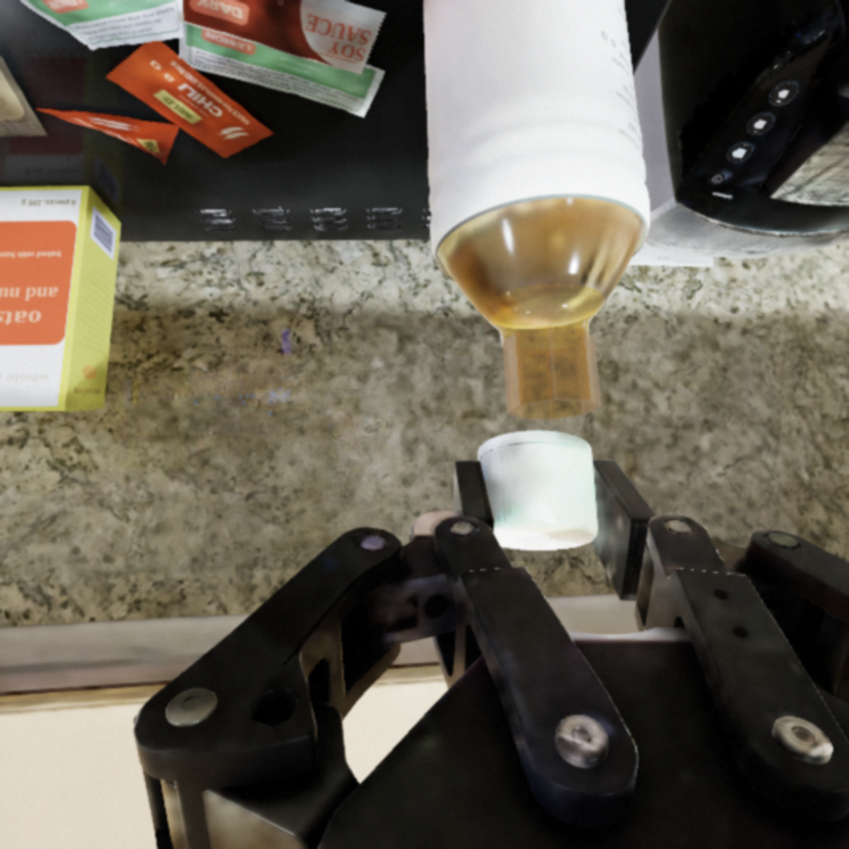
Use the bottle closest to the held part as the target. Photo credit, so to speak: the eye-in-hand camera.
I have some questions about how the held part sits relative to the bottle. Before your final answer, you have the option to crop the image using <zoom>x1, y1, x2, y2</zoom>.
<zoom>400, 340, 650, 590</zoom>
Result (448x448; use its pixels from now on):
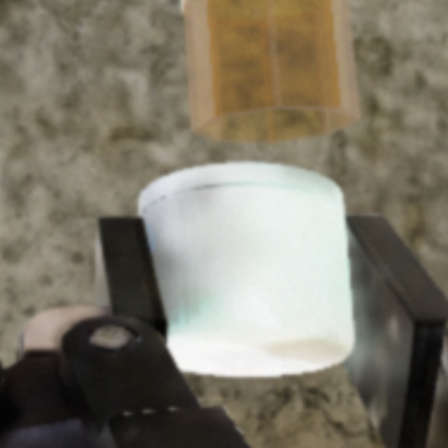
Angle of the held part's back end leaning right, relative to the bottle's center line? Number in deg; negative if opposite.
-3
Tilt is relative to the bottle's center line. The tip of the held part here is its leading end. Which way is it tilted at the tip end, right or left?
right
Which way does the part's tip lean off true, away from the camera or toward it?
Away
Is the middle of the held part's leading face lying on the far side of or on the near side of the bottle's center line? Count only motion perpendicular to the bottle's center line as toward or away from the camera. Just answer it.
Near side
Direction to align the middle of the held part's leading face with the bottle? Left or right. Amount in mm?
6.6 mm right
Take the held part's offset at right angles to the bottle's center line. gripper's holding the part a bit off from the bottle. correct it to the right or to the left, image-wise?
to the right
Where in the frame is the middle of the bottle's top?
[274, 126]
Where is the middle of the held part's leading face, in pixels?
[238, 201]
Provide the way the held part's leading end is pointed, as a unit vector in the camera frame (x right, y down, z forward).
[0.05, -0.91, 0.42]
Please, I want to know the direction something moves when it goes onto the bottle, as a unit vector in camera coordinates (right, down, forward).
[-0.04, -0.98, 0.21]
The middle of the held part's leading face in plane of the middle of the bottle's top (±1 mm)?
No
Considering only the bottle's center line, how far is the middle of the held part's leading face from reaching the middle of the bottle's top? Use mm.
12.4 mm
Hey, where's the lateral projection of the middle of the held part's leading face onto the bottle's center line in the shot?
[281, 201]
